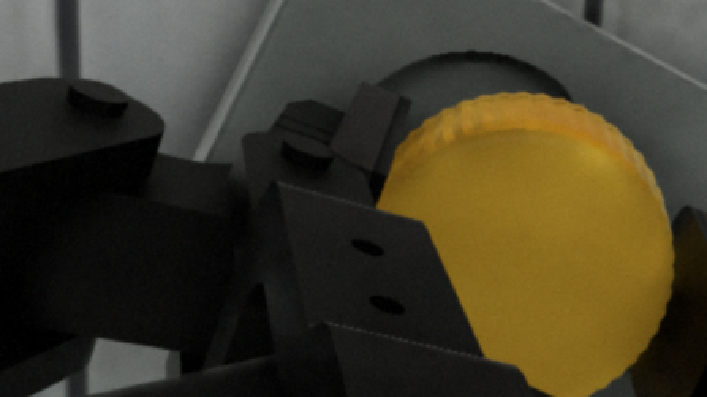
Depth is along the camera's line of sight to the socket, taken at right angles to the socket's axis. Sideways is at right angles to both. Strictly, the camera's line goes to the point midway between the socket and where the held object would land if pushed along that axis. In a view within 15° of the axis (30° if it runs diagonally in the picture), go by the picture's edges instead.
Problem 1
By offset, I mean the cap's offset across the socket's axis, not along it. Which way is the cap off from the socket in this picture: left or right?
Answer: right
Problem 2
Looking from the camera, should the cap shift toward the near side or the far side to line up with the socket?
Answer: Near side
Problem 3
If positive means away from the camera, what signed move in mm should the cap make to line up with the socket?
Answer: -2.0 mm
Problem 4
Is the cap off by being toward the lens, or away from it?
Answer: Away from the lens, 2.0 mm.
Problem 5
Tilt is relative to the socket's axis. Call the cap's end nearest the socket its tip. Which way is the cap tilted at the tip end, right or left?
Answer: Right
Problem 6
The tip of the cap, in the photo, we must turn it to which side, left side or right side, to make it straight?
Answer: left
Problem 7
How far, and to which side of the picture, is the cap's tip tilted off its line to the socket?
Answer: 9° to the right
